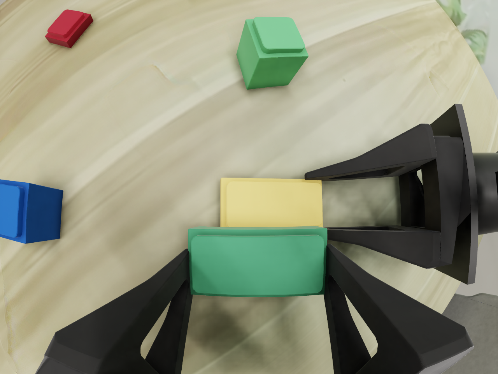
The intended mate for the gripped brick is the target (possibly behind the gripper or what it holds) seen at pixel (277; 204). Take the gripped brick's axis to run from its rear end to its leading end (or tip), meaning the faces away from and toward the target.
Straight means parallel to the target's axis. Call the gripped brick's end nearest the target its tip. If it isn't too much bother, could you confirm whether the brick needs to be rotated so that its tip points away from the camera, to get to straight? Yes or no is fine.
No
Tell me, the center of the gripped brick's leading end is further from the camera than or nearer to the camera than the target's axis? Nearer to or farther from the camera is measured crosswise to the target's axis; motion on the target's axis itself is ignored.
Nearer
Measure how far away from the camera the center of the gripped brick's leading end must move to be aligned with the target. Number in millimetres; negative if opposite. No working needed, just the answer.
7.2
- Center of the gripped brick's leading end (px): [257, 256]
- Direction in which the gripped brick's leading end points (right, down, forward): [0.04, 0.10, 0.99]
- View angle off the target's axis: 18°
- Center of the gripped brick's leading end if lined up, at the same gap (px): [282, 204]
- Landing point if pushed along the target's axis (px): [254, 254]
